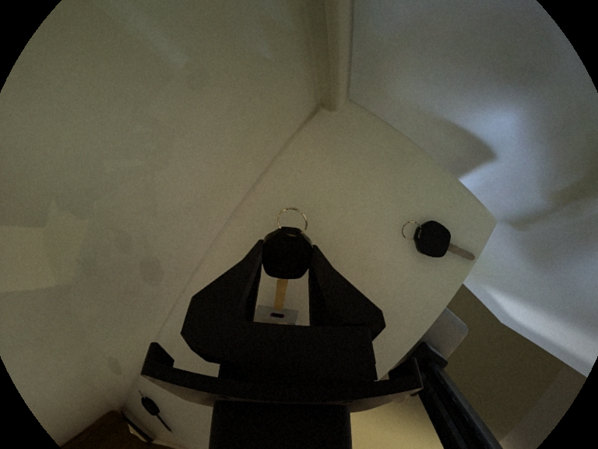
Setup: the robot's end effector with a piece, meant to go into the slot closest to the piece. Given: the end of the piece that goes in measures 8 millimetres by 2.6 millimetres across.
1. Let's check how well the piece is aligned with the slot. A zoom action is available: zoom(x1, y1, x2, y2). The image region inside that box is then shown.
zoom(220, 260, 320, 360)
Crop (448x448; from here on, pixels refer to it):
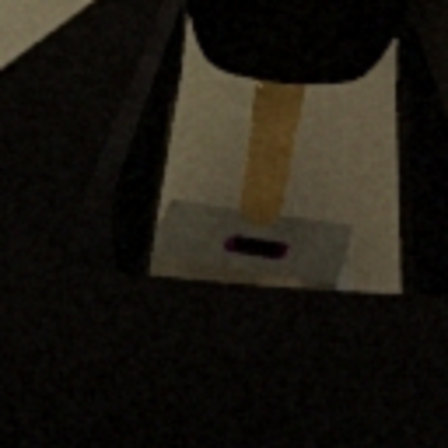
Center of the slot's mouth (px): (256, 247)
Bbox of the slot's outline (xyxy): [229, 237, 282, 256]
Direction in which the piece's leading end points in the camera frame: [-0.16, 0.87, 0.46]
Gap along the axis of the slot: 7.8 mm
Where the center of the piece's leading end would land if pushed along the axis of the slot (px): (259, 255)

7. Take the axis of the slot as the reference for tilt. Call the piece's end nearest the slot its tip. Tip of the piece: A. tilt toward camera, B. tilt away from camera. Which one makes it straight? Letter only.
A

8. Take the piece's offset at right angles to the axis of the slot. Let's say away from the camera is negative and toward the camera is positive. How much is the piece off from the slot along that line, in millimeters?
+2.4 mm

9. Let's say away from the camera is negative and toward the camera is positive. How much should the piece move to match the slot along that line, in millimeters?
-2.4 mm

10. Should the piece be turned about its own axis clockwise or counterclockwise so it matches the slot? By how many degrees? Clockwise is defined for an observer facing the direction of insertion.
Hard to tell from this view: probably between 35° clockwise and 3° clockwise. A closer look or another angle would help.
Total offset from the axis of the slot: 2.5 mm
